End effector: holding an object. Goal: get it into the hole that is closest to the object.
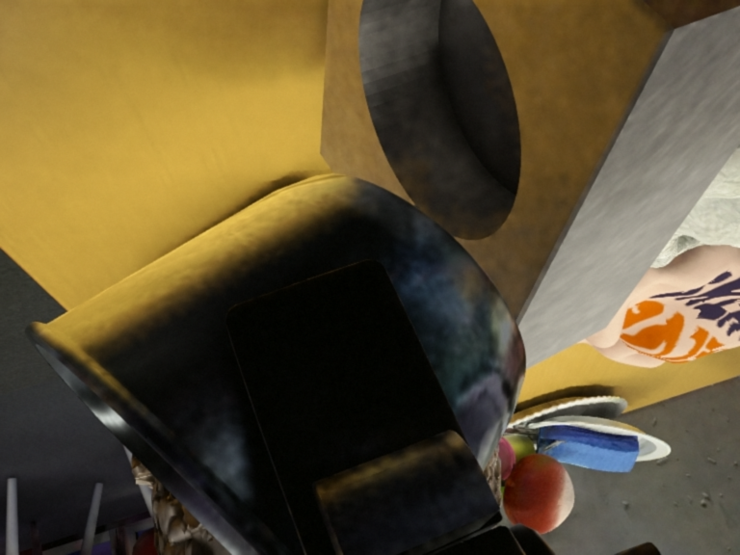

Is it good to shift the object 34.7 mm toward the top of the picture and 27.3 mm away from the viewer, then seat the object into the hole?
No. Tilt the object's tail end 19 degrees toward the top of the picture and 7 degrees away from the viewer, pivoting on its leading end. Then make that move, and guide it straight in.
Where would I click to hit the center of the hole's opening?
(429, 106)
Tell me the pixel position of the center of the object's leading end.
(407, 287)
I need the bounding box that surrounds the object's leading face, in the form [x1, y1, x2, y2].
[302, 169, 530, 391]
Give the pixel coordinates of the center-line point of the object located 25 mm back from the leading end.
(321, 377)
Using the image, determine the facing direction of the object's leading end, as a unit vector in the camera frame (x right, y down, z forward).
[0.65, -0.65, 0.39]
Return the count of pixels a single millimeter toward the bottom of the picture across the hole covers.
4.2
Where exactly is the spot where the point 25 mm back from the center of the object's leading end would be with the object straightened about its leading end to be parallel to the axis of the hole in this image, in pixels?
(293, 338)
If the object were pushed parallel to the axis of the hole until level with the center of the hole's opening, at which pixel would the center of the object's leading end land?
(542, 227)
